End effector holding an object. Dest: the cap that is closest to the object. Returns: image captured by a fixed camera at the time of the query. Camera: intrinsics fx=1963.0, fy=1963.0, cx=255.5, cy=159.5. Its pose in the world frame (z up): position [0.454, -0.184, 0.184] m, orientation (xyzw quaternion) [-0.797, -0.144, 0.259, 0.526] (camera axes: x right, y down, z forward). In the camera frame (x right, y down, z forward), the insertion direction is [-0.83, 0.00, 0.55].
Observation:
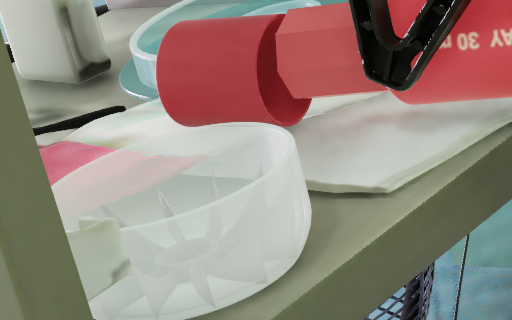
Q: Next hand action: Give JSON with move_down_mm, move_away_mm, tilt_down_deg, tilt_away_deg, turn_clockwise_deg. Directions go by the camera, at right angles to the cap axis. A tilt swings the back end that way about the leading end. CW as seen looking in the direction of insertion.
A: {"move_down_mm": 4.7, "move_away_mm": -1.8, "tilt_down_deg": 3, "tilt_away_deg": 1, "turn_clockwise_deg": 0}

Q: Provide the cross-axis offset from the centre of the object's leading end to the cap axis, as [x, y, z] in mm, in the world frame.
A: [-0.2, -3.3, -3.7]

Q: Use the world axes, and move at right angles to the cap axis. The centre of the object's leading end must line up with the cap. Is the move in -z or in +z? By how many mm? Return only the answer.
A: 4 mm -z

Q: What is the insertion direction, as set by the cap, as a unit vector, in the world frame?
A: [-1.00, 0.00, 0.04]

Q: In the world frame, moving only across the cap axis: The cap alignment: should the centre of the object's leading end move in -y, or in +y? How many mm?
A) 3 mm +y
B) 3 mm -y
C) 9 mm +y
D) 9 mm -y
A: B
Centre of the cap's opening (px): (286, 70)
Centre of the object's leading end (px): (301, 54)
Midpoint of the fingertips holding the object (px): (418, 64)
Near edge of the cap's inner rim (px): (256, 71)
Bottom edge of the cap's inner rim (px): (288, 123)
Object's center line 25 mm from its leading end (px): (372, 46)
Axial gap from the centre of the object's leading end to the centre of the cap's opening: 4 mm
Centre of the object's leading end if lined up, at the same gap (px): (298, 69)
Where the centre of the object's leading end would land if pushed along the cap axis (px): (288, 54)
